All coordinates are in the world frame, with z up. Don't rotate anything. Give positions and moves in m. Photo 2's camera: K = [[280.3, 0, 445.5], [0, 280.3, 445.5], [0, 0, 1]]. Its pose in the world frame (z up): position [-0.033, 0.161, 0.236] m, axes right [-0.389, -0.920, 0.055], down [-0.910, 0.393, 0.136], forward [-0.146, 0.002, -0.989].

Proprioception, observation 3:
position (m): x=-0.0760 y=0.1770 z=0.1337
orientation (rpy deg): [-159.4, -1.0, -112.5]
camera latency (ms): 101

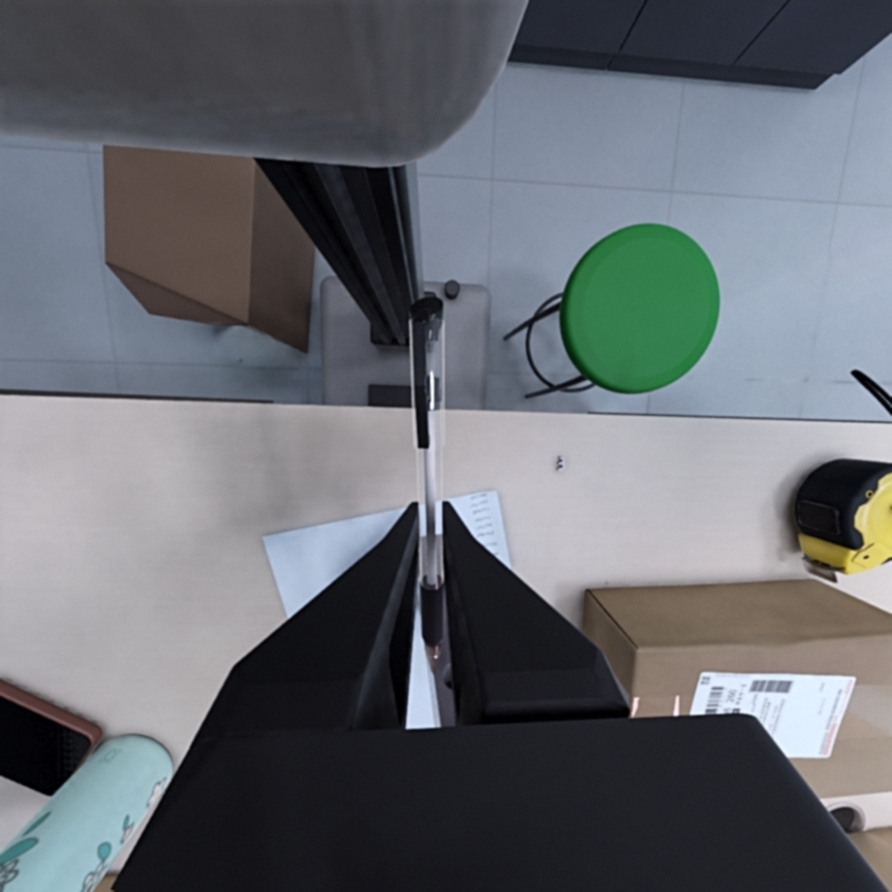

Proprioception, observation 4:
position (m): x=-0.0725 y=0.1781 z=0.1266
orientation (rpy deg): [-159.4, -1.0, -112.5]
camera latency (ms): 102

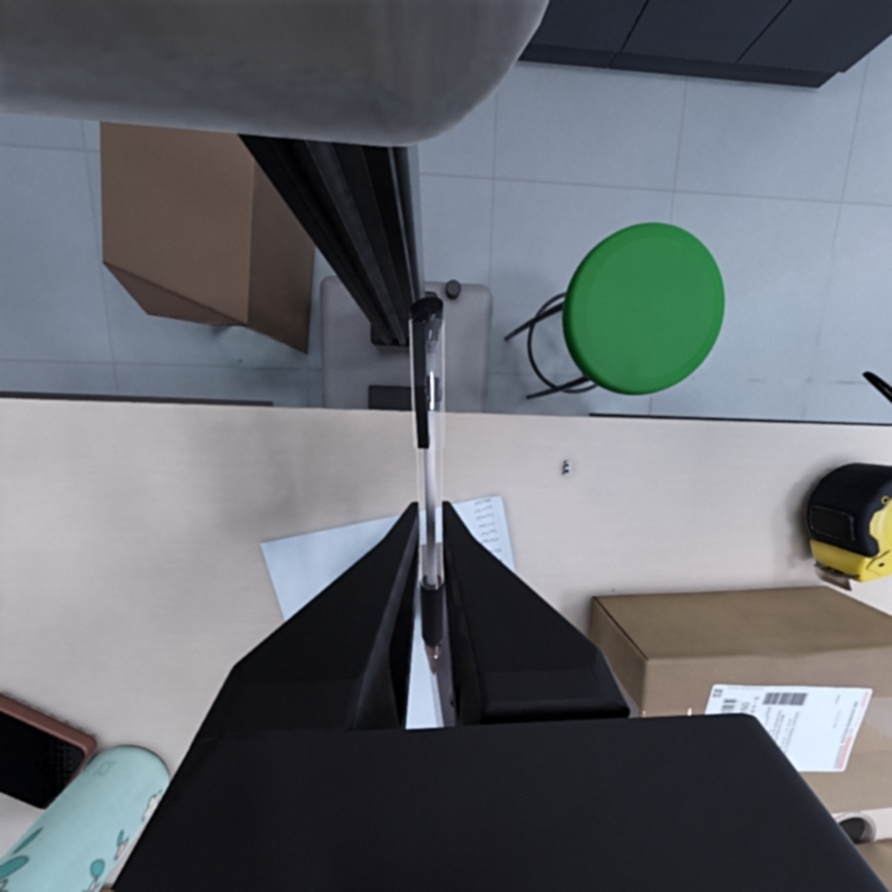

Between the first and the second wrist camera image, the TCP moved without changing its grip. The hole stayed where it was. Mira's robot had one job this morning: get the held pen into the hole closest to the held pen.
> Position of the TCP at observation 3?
x=-0.0760 y=0.1770 z=0.1337

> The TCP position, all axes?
x=-0.0725 y=0.1781 z=0.1266
